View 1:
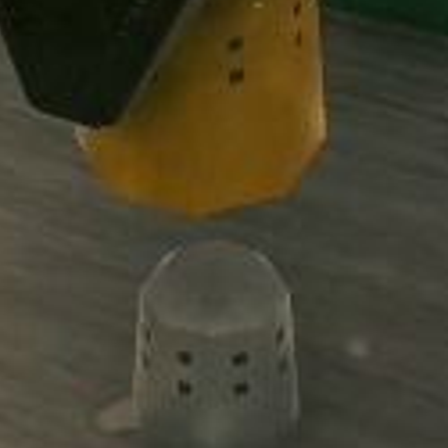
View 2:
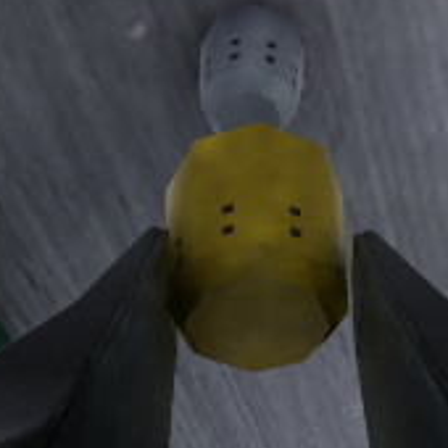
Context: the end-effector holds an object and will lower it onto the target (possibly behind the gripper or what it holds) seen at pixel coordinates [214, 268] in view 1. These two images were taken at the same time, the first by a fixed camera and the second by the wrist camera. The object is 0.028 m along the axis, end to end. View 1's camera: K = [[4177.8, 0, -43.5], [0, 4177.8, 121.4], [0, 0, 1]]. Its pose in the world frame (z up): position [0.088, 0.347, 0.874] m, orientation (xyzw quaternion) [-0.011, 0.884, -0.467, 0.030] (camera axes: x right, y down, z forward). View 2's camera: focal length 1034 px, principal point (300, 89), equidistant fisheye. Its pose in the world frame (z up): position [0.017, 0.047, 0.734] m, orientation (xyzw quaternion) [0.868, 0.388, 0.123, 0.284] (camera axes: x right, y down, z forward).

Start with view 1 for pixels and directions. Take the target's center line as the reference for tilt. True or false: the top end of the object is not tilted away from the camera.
True
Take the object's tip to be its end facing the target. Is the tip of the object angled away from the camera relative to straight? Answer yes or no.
yes
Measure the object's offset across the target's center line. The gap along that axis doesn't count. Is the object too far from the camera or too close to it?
Too close to the camera, by 1.3 mm.
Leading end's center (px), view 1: (200, 139)
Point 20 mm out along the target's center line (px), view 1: (213, 120)
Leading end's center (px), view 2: (254, 192)
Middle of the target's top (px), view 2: (247, 118)
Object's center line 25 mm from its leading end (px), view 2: (257, 310)
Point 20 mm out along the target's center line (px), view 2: (241, 198)
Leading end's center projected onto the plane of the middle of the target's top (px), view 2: (258, 119)
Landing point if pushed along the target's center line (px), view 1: (201, 275)
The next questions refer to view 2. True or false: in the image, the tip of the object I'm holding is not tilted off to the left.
False
